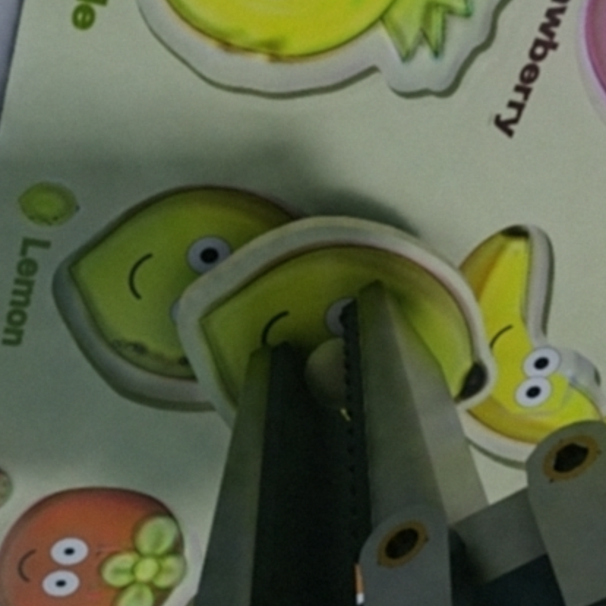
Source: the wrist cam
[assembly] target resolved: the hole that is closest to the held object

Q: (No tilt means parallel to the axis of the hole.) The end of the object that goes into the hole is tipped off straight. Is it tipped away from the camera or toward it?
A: away
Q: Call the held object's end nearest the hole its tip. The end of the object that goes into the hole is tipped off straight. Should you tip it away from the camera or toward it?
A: toward
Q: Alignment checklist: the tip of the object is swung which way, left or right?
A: right
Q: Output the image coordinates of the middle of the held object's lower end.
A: (339, 341)
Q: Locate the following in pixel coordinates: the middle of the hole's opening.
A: (213, 306)
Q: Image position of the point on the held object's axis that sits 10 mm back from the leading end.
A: (343, 375)
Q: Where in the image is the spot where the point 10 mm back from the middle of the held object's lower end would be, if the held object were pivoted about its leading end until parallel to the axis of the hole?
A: (351, 377)
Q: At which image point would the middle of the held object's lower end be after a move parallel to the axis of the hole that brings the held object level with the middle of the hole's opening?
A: (321, 290)
